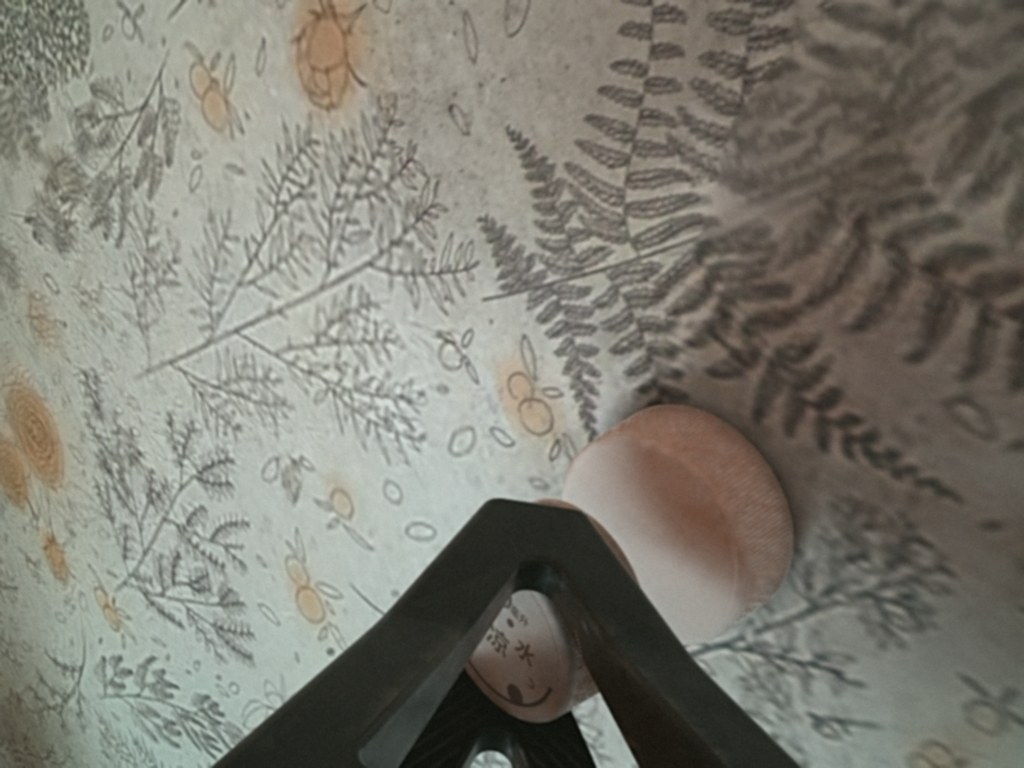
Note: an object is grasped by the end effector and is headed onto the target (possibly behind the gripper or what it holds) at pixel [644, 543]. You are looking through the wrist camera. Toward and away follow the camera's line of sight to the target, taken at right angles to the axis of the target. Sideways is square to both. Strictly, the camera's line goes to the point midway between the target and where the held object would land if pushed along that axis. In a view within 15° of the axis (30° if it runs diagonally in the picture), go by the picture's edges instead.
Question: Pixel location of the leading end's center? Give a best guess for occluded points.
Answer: (574,589)
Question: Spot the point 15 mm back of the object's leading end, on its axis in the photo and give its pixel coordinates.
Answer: (500,632)
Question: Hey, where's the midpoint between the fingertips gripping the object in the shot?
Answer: (518,586)
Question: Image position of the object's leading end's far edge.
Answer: (529,620)
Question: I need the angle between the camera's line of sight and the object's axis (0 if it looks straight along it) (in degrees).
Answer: 53°
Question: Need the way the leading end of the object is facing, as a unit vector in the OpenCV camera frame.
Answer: [0.73, -0.29, 0.62]
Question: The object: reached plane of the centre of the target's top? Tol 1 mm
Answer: no
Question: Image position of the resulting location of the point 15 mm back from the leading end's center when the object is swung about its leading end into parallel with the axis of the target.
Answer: (505,636)
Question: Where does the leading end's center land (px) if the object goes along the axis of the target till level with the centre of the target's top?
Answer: (667,526)
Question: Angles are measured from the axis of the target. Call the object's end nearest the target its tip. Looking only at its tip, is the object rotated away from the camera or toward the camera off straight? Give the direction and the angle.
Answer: Toward the camera, 2°
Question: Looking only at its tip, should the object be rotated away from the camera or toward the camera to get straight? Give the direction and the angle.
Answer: Away from the camera, 2°
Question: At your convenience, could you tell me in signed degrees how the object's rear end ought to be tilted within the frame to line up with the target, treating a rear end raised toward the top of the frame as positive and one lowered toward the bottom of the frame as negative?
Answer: -3°
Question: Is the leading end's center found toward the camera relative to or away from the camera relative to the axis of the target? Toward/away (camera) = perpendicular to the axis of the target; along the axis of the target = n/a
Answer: toward
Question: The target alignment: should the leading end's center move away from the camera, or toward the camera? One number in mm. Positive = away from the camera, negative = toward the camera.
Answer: +6.7
